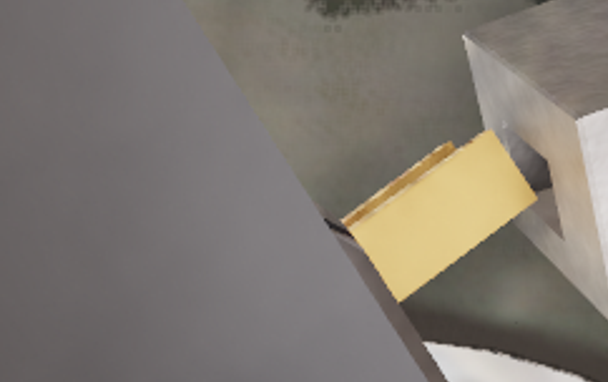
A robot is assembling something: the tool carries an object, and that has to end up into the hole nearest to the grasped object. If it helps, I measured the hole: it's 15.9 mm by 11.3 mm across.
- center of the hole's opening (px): (533, 180)
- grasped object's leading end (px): (489, 170)
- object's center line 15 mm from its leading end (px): (398, 238)
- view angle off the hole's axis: 75.8 degrees
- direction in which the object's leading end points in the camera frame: [0.80, -0.59, 0.13]
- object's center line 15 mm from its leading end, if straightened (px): (377, 209)
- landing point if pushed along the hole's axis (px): (524, 157)
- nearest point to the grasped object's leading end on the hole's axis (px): (497, 192)
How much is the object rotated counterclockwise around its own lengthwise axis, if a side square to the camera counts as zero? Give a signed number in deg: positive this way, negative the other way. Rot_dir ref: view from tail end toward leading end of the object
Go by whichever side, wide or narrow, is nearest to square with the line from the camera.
-9.6
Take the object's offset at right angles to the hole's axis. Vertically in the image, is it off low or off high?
High
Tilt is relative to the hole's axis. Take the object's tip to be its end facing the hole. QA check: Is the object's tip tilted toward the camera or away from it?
The tip is tilted 10.5° away from the camera.
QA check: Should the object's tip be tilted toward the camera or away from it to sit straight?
The tip should be tilted 10.5° toward the camera.
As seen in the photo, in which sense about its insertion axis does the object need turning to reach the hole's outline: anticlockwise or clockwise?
clockwise
